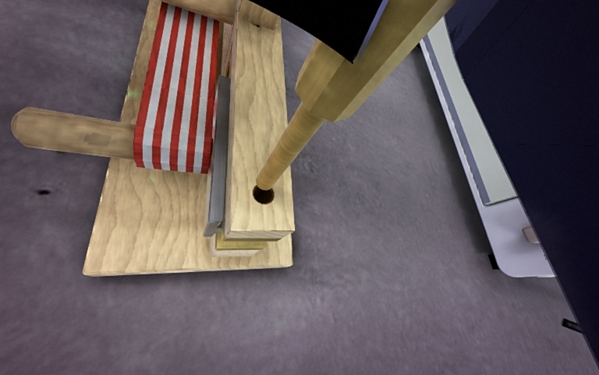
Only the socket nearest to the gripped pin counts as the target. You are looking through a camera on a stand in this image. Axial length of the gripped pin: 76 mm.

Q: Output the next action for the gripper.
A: Shift the gripped pin 1.2 mm right and 2.2 mm toward the bottom of the picture. Then push it straight in.
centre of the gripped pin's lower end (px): (263, 183)
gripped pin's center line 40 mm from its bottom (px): (317, 105)
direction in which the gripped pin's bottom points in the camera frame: [-0.39, 0.37, 0.84]
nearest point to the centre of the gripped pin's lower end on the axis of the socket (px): (266, 189)
